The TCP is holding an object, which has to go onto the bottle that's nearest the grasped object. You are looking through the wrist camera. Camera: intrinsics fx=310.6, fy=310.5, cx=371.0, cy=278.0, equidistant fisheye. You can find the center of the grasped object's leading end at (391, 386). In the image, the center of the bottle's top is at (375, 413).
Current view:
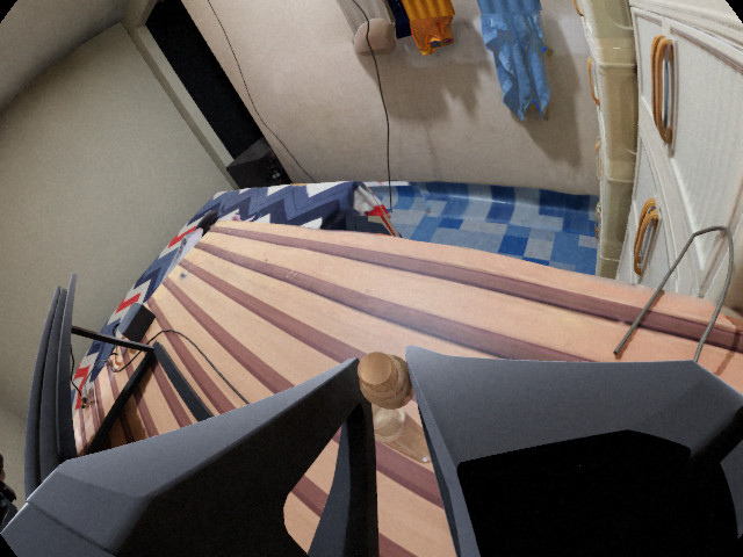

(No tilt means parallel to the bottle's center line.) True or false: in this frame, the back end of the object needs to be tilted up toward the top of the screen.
True
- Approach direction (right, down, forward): [0.38, 0.63, 0.67]
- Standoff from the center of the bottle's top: 5.1 mm

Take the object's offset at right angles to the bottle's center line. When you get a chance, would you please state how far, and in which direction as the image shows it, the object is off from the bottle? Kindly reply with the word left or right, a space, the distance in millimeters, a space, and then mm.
right 7.1 mm

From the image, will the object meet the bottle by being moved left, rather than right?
Yes
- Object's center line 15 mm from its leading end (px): (384, 379)

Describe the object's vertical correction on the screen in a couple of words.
Move it down
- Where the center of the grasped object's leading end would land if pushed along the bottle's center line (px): (397, 392)

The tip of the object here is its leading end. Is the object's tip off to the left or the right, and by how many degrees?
The left, 11°

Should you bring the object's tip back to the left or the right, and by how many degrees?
The right, 11°
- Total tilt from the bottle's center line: 19°
